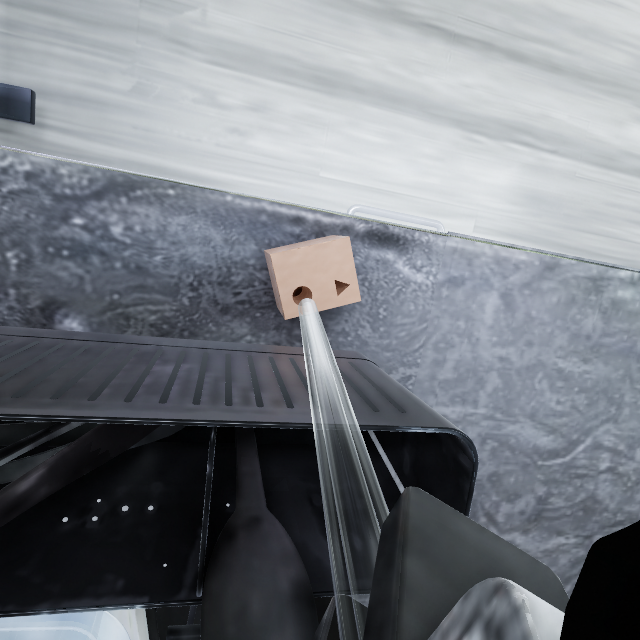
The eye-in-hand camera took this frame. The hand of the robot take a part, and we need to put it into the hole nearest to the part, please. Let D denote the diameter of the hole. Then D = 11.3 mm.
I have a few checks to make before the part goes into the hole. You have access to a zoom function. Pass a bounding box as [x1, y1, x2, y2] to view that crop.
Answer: [260, 260, 360, 360]
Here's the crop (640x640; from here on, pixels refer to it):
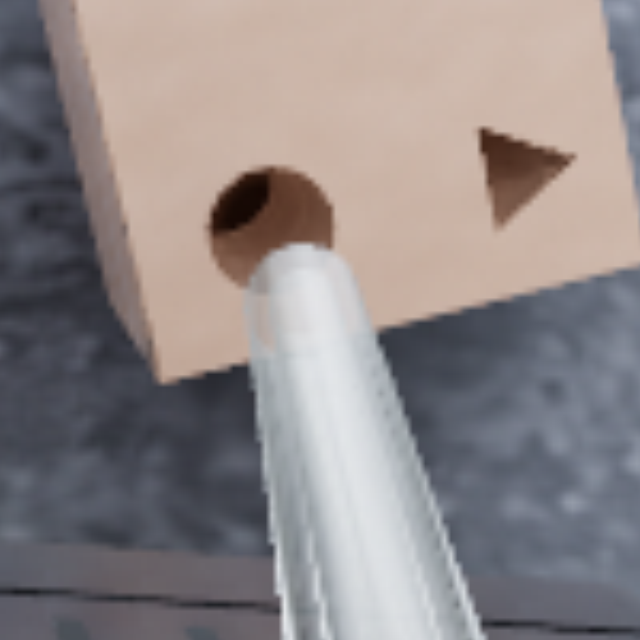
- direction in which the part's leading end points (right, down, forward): [-0.07, -0.22, 0.97]
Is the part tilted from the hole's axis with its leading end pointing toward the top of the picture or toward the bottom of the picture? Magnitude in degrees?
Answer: 0°
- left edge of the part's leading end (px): [244, 302]
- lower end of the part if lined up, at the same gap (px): [277, 236]
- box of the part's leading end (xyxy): [244, 245, 360, 358]
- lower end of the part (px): [302, 302]
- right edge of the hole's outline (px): [335, 229]
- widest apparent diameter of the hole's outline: 129 px
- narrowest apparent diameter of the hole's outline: 125 px
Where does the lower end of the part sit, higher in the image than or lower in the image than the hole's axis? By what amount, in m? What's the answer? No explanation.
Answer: 0.006 m lower
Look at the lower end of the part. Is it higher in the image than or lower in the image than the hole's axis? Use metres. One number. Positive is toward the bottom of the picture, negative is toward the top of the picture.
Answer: 0.006
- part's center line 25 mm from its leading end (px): [316, 362]
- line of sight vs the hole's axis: 13°
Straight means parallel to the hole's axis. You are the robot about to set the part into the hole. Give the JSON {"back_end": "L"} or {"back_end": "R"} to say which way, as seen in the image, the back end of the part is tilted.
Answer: {"back_end": "L"}
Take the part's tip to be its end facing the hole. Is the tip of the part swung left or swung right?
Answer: It's swung right.
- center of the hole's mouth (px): [271, 231]
